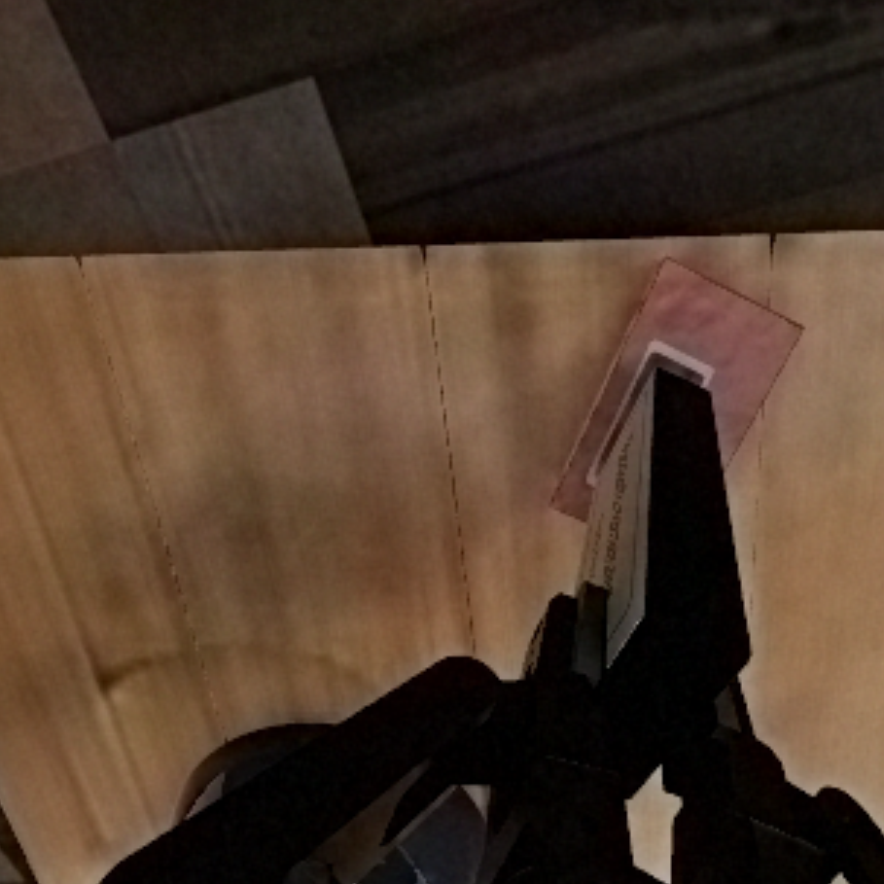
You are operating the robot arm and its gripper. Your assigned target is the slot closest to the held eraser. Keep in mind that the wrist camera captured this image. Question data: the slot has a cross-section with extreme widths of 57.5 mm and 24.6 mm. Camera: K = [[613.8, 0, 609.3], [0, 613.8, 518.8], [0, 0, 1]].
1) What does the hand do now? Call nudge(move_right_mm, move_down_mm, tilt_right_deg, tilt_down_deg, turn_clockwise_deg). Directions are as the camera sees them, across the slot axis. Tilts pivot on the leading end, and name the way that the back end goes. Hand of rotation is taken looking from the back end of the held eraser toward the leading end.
nudge(-0.2, -1.6, 4, -13, 0)

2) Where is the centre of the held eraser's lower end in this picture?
(650, 439)

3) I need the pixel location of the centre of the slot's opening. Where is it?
(647, 427)

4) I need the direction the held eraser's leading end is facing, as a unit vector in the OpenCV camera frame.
[0.08, -0.55, 0.83]

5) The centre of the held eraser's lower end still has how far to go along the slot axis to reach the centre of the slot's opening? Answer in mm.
Can't tell exactly from nearly end-on: about 0 to 21 mm. A look from the side would help.

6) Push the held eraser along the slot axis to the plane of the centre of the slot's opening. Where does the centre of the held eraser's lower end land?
(648, 431)

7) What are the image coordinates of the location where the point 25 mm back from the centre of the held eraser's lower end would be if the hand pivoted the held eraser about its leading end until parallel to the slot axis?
(653, 455)
